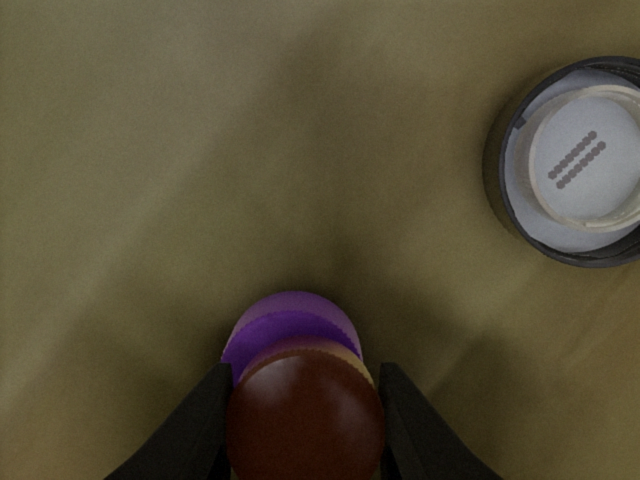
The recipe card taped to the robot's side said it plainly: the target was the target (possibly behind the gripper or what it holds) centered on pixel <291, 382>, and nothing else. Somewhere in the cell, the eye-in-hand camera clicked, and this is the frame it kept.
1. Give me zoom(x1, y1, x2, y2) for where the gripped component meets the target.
zoom(180, 210, 450, 480)
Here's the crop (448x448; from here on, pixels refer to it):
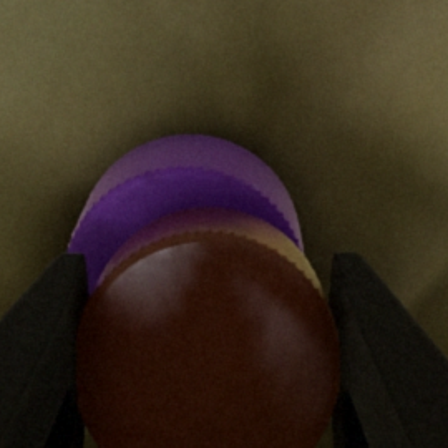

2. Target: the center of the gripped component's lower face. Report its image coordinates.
(208, 324)

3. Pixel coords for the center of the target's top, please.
(184, 286)

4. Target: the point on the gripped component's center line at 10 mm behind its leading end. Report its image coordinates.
(207, 349)

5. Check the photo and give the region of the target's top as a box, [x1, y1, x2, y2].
[62, 168, 306, 399]

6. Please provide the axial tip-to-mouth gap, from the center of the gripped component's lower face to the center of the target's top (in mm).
3

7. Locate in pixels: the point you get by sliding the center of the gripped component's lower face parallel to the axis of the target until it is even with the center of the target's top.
(209, 313)

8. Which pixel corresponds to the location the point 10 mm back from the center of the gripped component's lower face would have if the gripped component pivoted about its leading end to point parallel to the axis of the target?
(206, 364)

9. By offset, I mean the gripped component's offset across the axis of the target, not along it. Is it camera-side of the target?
No.

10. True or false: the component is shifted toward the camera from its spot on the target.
False

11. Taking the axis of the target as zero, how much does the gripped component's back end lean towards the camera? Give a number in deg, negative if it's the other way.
10.1

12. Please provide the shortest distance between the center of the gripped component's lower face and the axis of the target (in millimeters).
5
